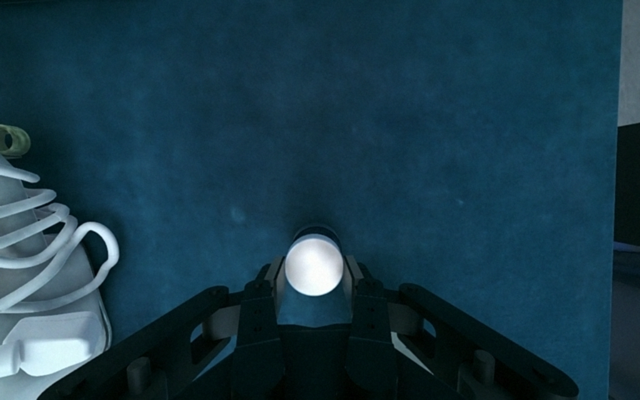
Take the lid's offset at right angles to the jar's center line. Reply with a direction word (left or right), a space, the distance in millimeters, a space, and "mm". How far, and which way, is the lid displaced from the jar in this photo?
left 1.9 mm
